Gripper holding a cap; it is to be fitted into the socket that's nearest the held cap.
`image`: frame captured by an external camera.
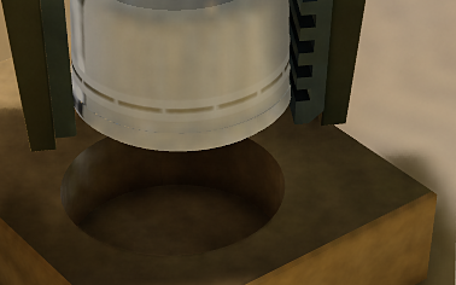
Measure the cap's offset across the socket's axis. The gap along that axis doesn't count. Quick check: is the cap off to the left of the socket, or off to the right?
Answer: It's off to the right.
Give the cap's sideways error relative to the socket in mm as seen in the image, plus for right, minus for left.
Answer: +1.8 mm
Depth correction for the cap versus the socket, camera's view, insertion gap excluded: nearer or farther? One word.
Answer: nearer
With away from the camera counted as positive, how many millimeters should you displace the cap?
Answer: -6.0 mm
